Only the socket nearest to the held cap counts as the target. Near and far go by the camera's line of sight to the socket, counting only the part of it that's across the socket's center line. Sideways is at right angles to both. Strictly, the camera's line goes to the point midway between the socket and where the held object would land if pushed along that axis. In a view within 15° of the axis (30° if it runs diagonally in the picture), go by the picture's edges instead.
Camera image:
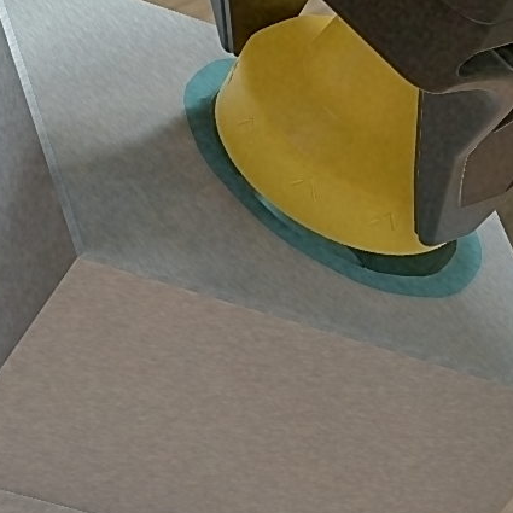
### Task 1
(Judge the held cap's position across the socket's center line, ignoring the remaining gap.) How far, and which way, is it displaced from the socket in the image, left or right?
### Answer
0.8 mm left
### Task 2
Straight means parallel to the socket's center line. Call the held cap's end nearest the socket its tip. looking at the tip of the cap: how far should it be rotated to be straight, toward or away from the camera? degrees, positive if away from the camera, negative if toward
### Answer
-7°
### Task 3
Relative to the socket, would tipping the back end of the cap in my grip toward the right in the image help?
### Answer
Yes
